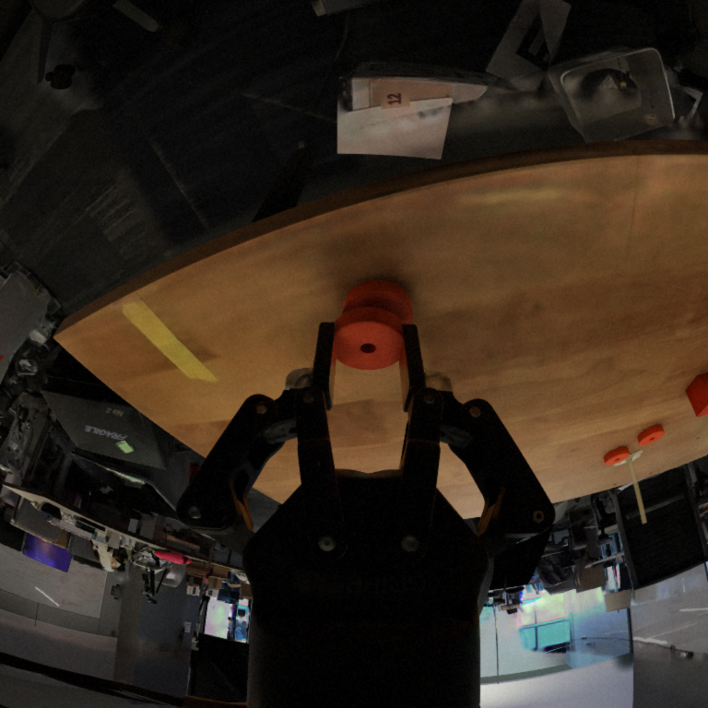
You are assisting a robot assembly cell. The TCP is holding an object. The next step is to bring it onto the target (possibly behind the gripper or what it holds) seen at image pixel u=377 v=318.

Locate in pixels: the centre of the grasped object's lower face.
(368, 332)
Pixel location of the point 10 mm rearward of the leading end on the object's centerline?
(368, 348)
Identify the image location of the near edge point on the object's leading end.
(367, 305)
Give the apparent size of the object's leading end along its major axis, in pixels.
74
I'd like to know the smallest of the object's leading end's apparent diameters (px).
50
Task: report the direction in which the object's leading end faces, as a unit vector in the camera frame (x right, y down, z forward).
[0.03, -0.78, 0.62]
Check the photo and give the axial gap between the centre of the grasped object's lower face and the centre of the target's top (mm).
9.6
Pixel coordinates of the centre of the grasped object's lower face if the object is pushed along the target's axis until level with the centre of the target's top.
(368, 319)
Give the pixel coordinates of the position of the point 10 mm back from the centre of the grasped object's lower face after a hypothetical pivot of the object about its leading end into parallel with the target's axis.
(368, 347)
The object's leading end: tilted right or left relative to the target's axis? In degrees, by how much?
0°
